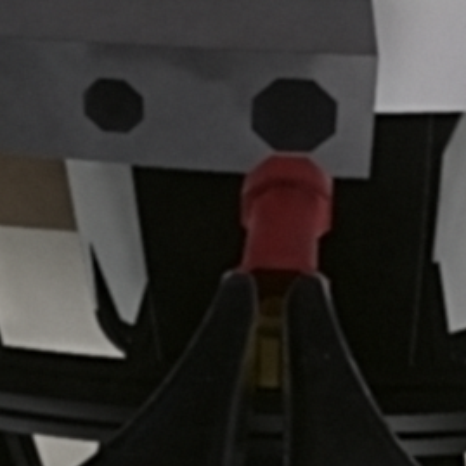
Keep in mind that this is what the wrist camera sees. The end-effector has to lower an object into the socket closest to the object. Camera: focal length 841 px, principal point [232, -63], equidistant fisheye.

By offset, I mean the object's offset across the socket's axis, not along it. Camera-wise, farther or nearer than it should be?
Farther
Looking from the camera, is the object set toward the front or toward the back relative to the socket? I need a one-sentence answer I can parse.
It is set toward the back.
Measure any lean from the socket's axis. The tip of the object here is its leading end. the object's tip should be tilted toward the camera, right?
yes
